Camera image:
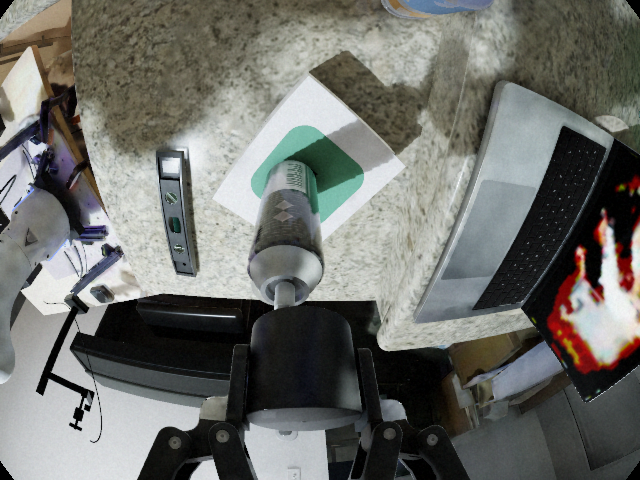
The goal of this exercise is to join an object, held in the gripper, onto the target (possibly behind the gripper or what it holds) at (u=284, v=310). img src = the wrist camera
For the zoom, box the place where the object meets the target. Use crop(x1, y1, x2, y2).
crop(210, 260, 370, 420)
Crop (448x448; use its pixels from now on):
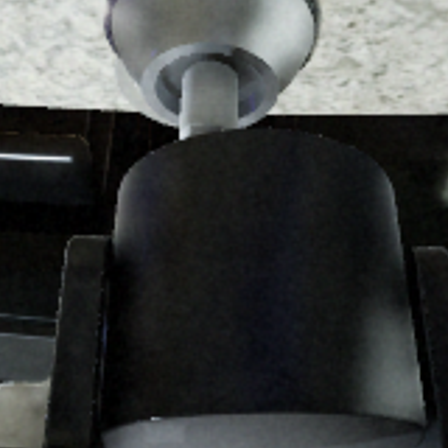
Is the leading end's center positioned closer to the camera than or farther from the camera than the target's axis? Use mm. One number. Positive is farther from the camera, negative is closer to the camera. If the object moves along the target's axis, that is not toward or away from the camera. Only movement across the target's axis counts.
-2.3
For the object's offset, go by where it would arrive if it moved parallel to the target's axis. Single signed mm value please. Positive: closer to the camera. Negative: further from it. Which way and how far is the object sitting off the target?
2.3
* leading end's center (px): (256, 208)
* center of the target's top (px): (208, 142)
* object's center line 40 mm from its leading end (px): (262, 413)
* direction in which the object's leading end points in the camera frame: [-0.06, -0.63, 0.78]
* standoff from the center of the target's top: 17.0 mm
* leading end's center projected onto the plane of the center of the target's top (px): (254, 136)
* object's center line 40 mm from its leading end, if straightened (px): (262, 414)
